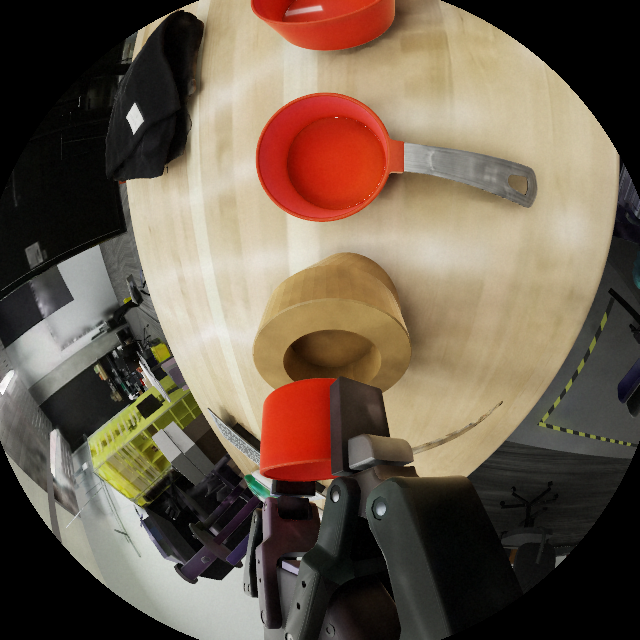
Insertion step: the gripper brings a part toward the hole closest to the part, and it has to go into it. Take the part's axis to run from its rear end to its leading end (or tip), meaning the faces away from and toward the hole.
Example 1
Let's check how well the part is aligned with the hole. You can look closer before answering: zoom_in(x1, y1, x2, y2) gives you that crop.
zoom_in(190, 290, 420, 520)
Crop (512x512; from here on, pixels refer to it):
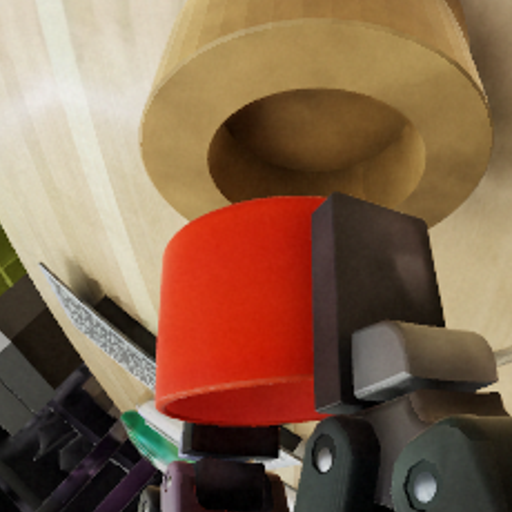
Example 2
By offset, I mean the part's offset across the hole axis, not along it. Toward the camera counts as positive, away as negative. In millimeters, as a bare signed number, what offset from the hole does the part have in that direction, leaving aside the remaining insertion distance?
-4.4
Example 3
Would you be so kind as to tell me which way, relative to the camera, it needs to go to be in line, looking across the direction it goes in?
Toward the camera
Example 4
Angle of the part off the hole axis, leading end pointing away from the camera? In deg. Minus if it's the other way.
-4
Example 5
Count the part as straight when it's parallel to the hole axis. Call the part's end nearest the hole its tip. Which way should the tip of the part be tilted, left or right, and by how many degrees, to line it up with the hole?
Right, 8 degrees
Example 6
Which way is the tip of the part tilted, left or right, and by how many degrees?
Left, 8 degrees
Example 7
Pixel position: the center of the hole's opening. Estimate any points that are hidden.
(316, 170)
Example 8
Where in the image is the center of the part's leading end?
(277, 251)
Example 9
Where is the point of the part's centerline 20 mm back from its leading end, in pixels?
(287, 335)
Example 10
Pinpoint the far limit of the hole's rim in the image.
(313, 229)
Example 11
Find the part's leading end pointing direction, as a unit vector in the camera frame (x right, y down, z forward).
[-0.11, -0.68, 0.72]
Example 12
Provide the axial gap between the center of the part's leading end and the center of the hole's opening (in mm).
20.2
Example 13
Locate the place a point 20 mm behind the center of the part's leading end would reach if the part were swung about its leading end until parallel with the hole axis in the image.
(273, 333)
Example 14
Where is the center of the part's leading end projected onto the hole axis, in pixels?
(317, 241)
